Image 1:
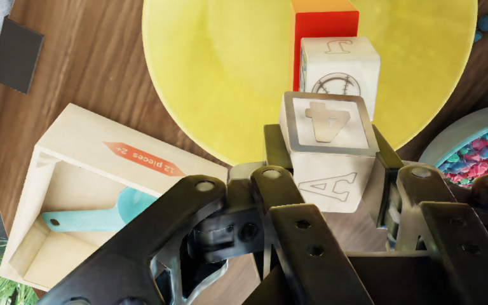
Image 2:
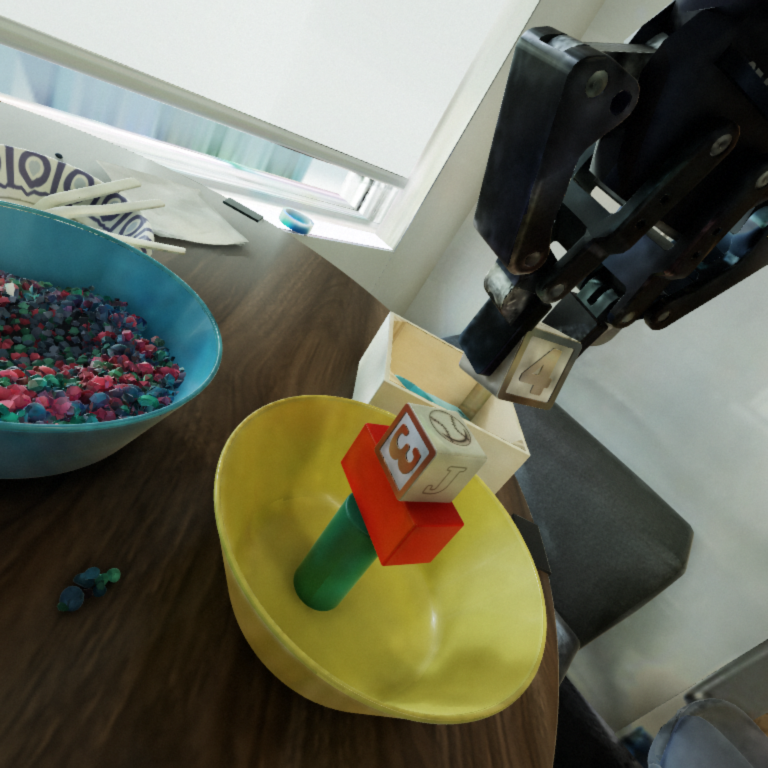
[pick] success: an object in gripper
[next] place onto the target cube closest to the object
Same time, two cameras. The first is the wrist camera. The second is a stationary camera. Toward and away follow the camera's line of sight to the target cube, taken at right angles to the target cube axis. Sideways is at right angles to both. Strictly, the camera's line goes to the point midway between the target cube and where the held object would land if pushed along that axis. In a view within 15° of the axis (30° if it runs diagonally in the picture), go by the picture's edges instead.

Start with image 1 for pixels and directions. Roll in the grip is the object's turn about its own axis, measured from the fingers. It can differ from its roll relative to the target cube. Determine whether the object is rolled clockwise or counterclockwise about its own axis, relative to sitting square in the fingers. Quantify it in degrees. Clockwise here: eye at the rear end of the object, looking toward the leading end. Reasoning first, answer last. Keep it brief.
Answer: Across its leading end, its midline runs from [276, 121] to [352, 125]
Square in the fingers, that would run from [276, 124] to [352, 123]
So it's rolled about 5° clockwise
=> 5° clockwise
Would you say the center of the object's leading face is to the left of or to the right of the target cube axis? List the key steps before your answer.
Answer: Leading end at [314, 123], target cube at [341, 92]
Gap along the axis ≈ 24.6 mm
Pushed straight on, it lands at [308, 97]
Its miss has a component of 32.6 px left
Scale that way ≈ 2.39 px/mm
Offset = 32.6 / 2.39 = 13.6 mm
=> left
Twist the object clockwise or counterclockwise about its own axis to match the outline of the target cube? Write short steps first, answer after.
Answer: Across its leading end, its midline runs from [276, 121] to [352, 125]
Matched to the target cube, that would run from [276, 125] to [353, 122]
So it's rolled about 7° clockwise
=> counterclockwise
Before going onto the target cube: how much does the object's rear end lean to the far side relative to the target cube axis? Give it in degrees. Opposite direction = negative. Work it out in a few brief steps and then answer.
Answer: Leading end at [314, 123]
30 mm back along its center line: [326, 183]
If it were straight, that would be at [324, 166]
The difference has a component of 18.6 px to the far side
At about 2.5 px/mm, that's 18.6 / 2.5 = 7.4 mm
Its rear end leans asin(7.4 / 30) = 14° that way, so its leading end points to the near side
=> +14
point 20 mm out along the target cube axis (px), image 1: [349, 113]
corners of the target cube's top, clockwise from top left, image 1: [306, 59], [382, 58], [373, 122], [303, 123]
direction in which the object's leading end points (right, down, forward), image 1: [-0.02, -0.71, 0.70]
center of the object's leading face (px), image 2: [502, 388]
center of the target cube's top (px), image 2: [448, 429]
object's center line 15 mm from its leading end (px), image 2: [517, 356]
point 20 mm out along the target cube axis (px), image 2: [475, 395]
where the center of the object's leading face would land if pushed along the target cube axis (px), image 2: [468, 429]
